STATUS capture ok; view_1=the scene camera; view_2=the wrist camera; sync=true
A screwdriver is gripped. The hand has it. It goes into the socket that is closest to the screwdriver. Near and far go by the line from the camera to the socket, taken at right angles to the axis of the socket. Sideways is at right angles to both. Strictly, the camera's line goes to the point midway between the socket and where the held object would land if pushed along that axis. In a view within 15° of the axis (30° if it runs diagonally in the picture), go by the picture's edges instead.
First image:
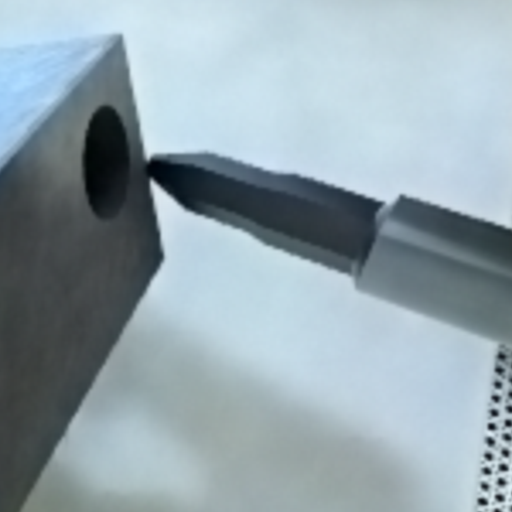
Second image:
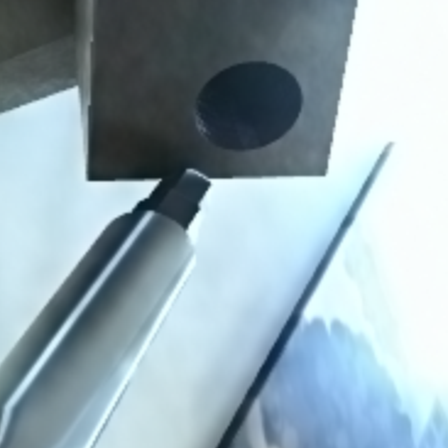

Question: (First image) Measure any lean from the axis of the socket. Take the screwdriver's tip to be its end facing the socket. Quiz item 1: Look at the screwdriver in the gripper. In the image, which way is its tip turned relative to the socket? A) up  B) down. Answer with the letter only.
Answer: A
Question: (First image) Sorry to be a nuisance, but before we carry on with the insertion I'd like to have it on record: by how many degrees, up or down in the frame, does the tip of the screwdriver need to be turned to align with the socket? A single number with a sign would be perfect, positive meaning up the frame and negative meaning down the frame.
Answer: -20.8°
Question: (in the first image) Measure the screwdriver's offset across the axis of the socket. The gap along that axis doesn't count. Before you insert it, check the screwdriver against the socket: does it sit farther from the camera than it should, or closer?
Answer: Farther
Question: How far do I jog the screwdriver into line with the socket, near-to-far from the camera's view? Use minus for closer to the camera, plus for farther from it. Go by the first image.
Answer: -9.4 mm
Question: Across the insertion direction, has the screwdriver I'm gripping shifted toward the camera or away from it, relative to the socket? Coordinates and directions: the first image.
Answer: It has shifted away from the camera.
